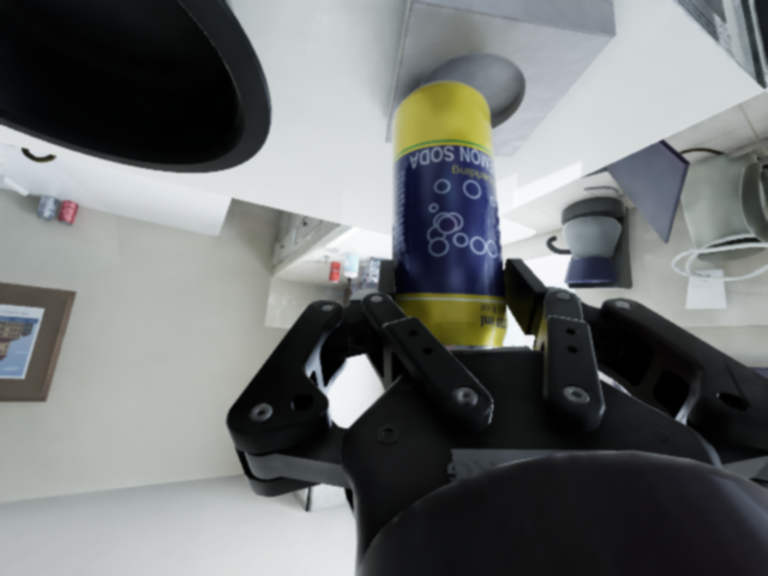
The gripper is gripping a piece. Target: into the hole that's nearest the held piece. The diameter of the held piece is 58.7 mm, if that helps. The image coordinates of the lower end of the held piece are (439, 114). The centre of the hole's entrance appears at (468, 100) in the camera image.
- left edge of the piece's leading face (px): (398, 119)
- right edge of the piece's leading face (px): (482, 108)
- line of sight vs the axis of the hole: 48°
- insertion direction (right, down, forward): [0.07, -0.98, 0.20]
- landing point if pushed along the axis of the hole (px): (439, 108)
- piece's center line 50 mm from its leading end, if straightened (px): (436, 188)

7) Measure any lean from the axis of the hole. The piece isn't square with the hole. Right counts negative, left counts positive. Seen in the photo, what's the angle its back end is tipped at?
-4°

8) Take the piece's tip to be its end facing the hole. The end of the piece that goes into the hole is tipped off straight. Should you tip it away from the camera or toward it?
toward

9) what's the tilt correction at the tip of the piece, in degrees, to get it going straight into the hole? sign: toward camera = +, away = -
+2°

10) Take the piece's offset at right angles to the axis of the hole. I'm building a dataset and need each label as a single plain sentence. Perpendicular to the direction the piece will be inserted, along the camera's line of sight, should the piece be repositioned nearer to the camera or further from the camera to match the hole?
It should be repositioned nearer to the camera.

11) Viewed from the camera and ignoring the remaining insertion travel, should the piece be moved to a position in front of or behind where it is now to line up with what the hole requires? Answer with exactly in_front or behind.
in_front
